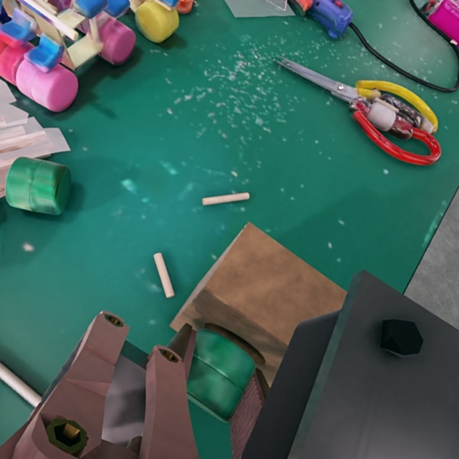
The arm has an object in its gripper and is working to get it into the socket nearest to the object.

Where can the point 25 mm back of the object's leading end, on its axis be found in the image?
x=197, y=398

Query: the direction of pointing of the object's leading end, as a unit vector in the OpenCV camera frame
[0.51, -0.71, 0.49]

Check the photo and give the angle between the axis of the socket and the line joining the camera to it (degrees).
76.3°

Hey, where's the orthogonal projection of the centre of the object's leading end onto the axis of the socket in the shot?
x=230, y=349

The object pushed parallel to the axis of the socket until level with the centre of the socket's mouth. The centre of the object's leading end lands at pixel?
x=230, y=341

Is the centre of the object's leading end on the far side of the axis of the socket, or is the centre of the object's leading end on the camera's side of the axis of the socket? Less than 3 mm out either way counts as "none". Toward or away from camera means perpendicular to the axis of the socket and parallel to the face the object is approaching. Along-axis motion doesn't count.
none

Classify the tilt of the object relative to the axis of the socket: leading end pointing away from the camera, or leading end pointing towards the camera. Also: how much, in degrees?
Towards, 0.4°

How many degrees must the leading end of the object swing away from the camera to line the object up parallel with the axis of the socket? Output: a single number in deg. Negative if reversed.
+0.4
